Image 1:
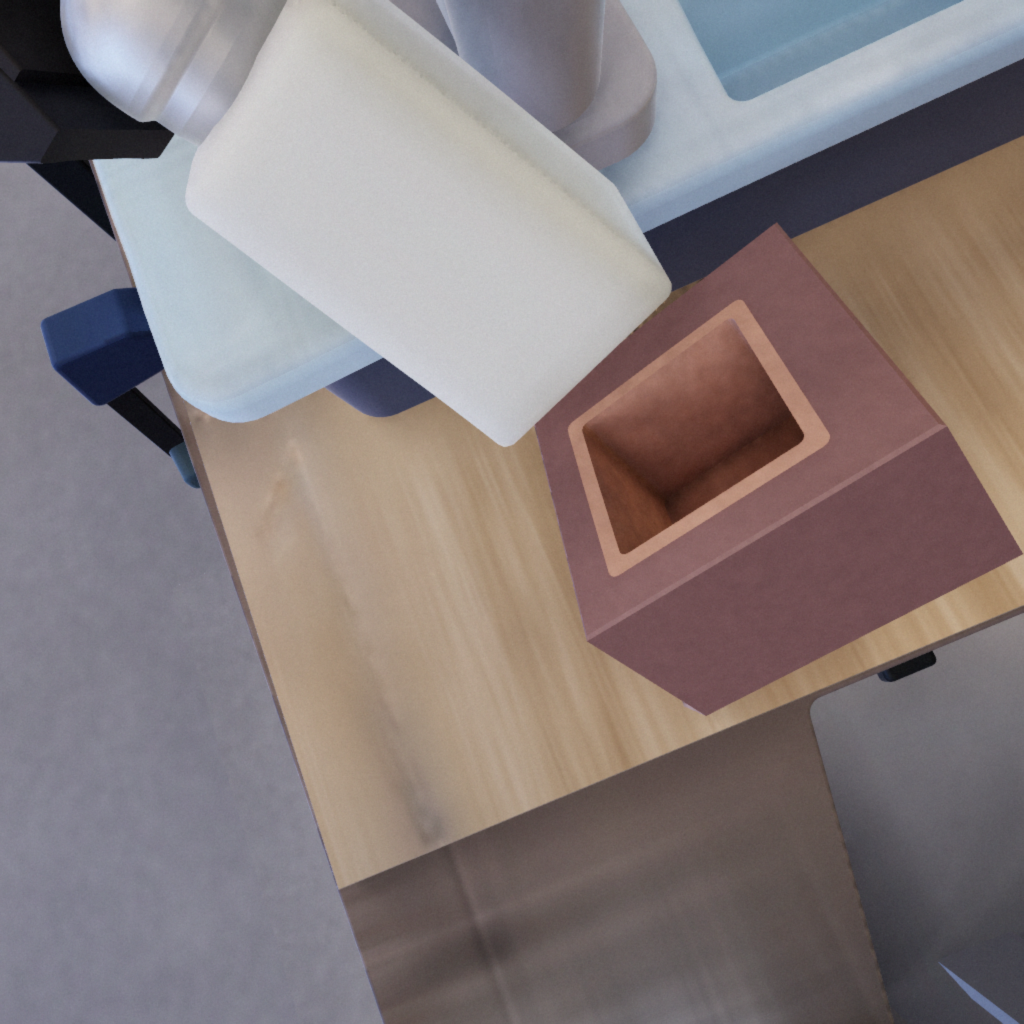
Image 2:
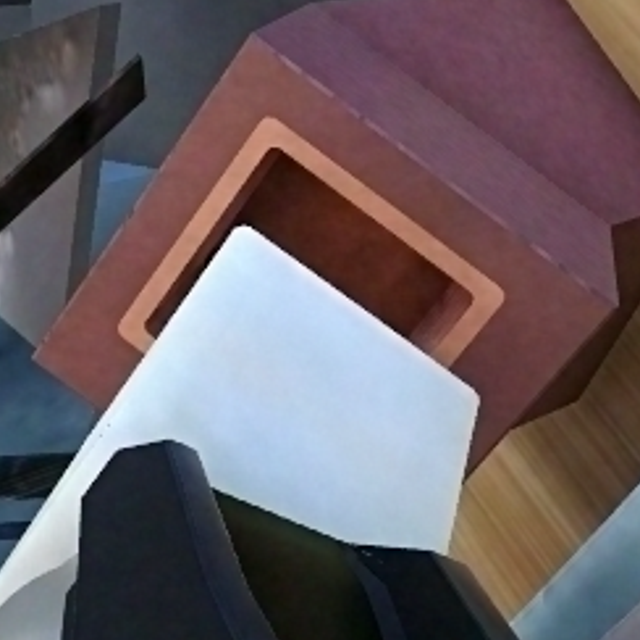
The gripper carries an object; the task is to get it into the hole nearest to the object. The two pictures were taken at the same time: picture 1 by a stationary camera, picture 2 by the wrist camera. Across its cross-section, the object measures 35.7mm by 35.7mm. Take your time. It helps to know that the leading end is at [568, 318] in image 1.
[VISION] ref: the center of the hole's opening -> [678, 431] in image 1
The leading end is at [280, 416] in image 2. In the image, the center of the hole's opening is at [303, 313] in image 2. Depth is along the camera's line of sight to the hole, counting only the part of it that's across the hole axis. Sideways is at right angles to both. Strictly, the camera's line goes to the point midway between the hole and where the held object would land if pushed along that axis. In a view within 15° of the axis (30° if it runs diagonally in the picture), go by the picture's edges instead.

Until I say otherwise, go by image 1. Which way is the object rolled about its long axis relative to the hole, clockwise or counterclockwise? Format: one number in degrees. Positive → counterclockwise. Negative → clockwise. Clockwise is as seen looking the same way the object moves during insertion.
1
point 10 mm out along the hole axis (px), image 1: [648, 401]
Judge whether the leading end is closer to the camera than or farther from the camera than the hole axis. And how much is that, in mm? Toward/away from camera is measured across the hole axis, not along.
4 mm farther
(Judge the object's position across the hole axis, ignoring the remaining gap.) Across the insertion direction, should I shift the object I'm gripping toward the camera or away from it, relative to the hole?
I should shift it toward the camera.
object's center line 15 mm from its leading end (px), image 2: [259, 463]
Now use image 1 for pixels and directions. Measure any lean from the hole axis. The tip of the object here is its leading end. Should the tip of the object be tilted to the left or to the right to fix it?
The tip should be tilted to the left.
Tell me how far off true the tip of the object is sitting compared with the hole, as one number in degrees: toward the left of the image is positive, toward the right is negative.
-6°
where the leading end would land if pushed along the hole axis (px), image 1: [668, 420]
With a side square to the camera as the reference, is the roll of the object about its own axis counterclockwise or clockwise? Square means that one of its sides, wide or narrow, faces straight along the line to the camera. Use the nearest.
clockwise
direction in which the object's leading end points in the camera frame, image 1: [0.73, 0.41, 0.54]
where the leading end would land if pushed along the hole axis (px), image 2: [328, 326]
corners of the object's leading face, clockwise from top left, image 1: [620, 191], [681, 293], [511, 454], [485, 336]
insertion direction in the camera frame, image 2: [0.21, -0.25, 0.95]
